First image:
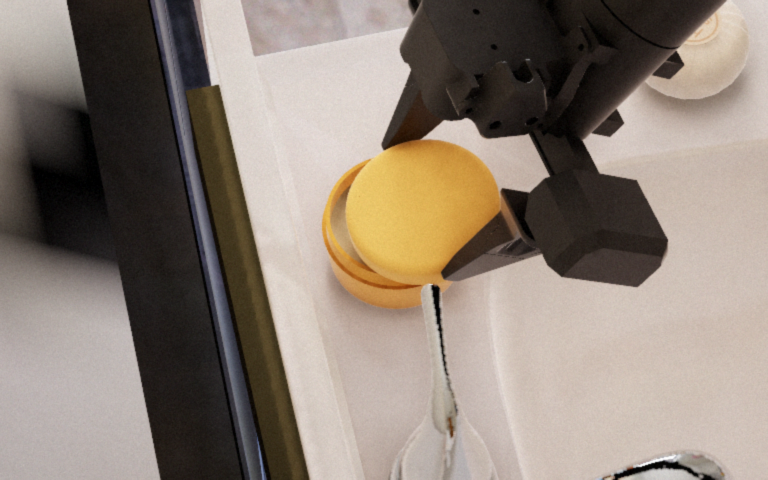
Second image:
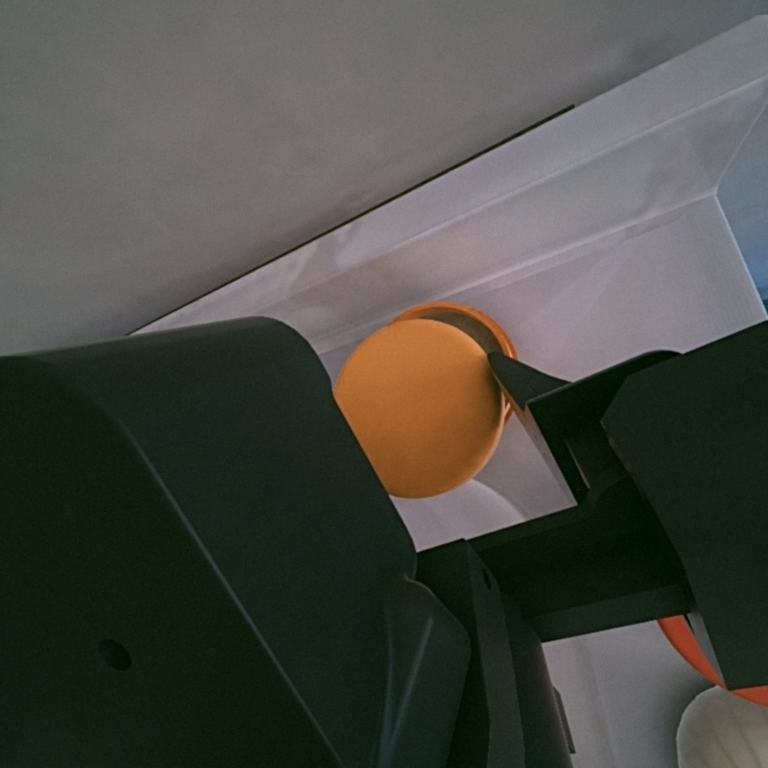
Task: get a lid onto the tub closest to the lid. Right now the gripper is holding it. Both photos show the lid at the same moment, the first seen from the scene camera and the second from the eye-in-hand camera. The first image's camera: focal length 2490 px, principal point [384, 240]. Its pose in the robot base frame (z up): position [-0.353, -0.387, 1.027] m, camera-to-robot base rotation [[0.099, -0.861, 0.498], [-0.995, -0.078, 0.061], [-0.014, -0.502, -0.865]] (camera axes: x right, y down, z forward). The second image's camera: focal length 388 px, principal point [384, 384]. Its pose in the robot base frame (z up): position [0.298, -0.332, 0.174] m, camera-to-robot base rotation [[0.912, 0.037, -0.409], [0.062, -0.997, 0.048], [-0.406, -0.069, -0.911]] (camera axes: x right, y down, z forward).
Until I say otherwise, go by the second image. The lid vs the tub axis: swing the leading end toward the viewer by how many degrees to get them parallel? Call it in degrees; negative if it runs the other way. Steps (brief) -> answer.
Leading end at [416, 408]
10 mm back along its center line: [407, 405]
If it were straight, that would be at [408, 408]
The difference has a component of 1.1 px away from the viewer
At about 2.33 px/mm, that's 1.1 / 2.33 = 0.5 mm
Its rear end leans asin(0.5 / 10) = 3° that way, so its leading end points toward the viewer
So: -3

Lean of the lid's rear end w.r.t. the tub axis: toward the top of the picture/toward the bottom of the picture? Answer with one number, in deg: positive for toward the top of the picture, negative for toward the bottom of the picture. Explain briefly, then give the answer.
Leading end at [416, 408]
10 mm back along its center line: [407, 405]
If it were straight, that would be at [408, 408]
The difference has a component of 2.8 px toward the top of the picture
At about 2.47 px/mm, that's 2.8 / 2.47 = 1.1 mm
Its rear end leans asin(1.1 / 10) = 6° that way, so its leading end points toward the bottom of the picture
So: 6

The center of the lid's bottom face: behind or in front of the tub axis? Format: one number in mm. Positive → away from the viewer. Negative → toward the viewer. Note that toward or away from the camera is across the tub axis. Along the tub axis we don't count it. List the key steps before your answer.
The second image: leading end at [416, 408], tub at [433, 376]
The first image: leading end at [424, 216], tub at [395, 214]
Let g be the gap along the axis, d the offset away from the second image's camera, and s the offset downward in the second image
s ≈ 14.7 mm
In the second image it looks 2.9 mm out along the axis: 0.3 g + 0.94 d - 0.14 s = 2.9
In the first image it looks -1.6 mm out along the axis: 0.51 g - 0.84 d - 0.19 s = -1.6
Solving: g = 7.2 mm, d = 3.0 mm
So: 3.0

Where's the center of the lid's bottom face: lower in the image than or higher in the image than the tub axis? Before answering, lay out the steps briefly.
Leading end at [416, 408], tub at [433, 376]
Gap along the axis ≈ 7.1 mm
Pushed straight on, it lands at [421, 408]
Its miss has a component of 33.2 px toward the bottom of the picture
Scale that way ≈ 2.26 px/mm
Offset = 33.2 / 2.26 = 14.7 mm
So: Lower
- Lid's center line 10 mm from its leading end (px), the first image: [422, 206]
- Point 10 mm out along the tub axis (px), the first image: [395, 203]
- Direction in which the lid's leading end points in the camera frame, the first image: [0.13, 0.48, 0.87]
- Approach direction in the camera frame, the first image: [0.01, 0.50, 0.86]
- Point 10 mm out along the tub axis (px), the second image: [426, 374]
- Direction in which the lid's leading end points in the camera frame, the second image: [0.43, 0.19, 0.88]
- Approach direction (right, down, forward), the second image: [0.41, 0.07, 0.91]
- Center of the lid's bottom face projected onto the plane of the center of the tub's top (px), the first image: [424, 224]
